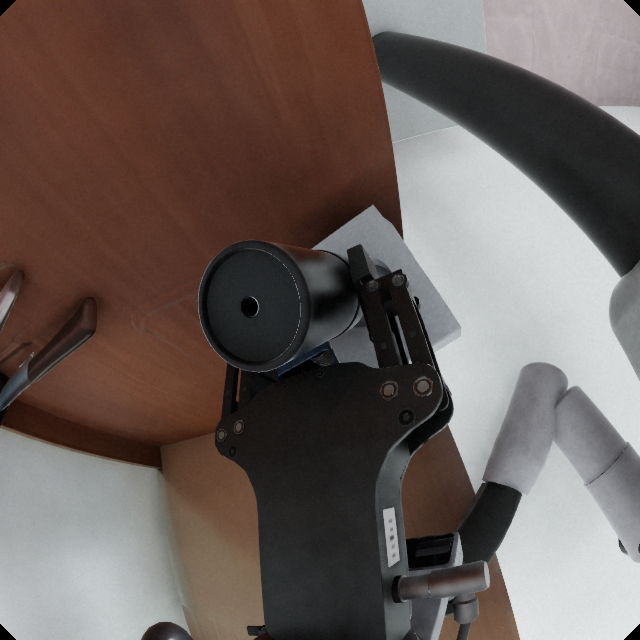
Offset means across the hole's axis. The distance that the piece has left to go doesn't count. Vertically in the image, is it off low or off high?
Low

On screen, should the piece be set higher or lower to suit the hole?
higher

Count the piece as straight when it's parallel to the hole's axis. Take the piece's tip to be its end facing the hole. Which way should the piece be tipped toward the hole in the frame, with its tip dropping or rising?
dropping

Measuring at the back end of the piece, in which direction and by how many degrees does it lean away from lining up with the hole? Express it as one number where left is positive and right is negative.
-4°

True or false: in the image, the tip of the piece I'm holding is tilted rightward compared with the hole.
False

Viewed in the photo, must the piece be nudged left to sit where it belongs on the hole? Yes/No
No

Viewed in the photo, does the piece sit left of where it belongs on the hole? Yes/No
Yes

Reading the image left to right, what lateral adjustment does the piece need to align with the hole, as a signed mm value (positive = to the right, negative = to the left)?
+8.4 mm
